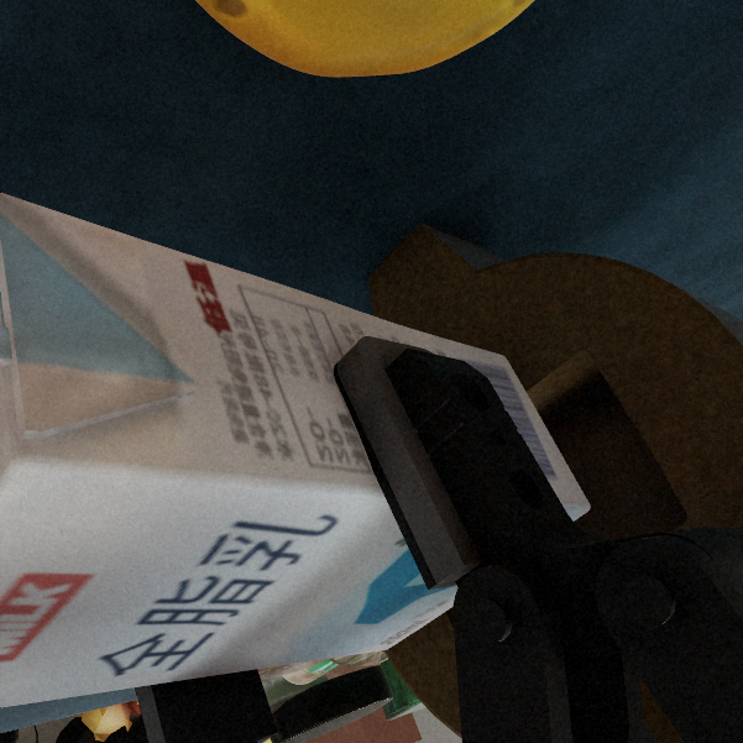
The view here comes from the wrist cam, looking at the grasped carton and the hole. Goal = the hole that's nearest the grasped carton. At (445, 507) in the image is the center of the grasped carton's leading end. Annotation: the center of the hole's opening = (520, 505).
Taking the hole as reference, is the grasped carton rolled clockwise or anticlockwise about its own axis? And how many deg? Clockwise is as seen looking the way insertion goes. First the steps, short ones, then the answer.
Across its leading end, its midline runs from (412, 435) to (482, 588)
Matched to the hole, that would run from (415, 432) to (479, 591)
So it's rolled about 3° anticlockwise
Answer: 3 degrees anticlockwise
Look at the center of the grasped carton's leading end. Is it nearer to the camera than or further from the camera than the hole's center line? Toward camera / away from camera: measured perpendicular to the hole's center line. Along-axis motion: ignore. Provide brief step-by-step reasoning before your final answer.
Leading end at (445, 507), hole at (520, 505)
Gap along the axis ≈ 22.0 mm
Pushed straight in, it lands at (499, 503)
Its miss has a component of 21.3 px further from the camera
Scale that way ≈ 3.42 px/mm
Offset = 21.3 / 3.42 = 6.2 mm
Answer: further
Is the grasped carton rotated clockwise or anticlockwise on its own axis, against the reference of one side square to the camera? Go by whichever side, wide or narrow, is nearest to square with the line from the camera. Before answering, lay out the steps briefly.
Across its leading end, its midline runs from (412, 435) to (482, 588)
Square to the camera, that would run from (449, 419) to (440, 598)
So it's rolled about 34° anticlockwise
Answer: anticlockwise
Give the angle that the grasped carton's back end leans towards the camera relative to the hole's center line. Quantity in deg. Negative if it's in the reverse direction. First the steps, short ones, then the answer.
If it were straight, the grasped carton would be seen about 38° from end-on
It's seen about 39° from end-on
Its back end leans 39 - 38 = 1° further from the camera, so its leading end points nearer to the camera
Answer: -1
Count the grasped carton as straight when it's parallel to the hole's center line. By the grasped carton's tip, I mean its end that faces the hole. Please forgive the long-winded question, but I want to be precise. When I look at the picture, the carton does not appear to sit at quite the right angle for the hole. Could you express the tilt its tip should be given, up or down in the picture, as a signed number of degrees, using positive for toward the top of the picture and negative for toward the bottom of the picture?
+4°
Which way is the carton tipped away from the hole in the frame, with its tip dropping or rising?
dropping
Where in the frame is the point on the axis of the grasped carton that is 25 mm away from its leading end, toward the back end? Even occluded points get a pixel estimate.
(368, 502)
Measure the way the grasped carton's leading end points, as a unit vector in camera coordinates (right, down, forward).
[0.68, 0.15, 0.72]
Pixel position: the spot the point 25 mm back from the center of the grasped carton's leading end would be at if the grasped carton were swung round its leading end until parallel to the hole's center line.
(369, 512)
